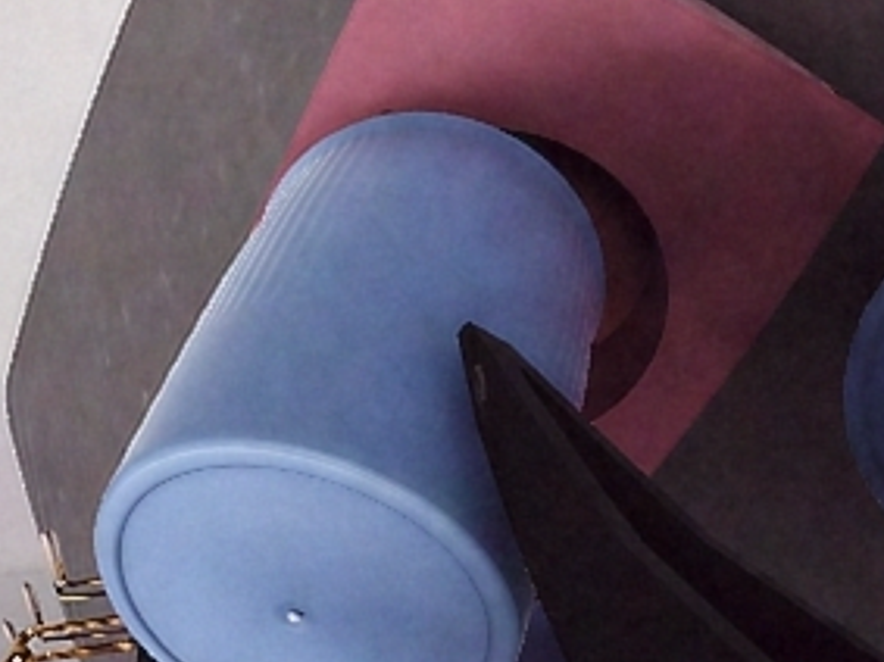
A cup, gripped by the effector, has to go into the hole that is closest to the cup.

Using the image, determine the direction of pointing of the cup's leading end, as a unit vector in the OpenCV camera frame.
[0.15, -0.24, 0.96]
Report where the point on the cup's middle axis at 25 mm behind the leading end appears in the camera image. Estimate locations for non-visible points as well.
[408, 332]
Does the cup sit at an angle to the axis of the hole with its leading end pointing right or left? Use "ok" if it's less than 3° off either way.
ok
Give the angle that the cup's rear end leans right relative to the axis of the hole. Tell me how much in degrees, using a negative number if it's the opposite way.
1
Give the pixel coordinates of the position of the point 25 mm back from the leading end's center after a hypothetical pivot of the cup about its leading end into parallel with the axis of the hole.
[406, 332]
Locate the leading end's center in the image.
[426, 284]
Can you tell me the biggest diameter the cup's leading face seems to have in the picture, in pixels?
350
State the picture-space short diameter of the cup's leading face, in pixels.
314
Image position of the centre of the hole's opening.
[490, 301]
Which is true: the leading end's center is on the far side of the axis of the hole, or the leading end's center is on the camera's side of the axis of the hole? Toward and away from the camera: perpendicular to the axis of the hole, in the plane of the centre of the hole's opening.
camera's side
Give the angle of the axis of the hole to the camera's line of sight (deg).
26
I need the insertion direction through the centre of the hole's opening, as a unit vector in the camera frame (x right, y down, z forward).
[0.16, -0.25, 0.96]
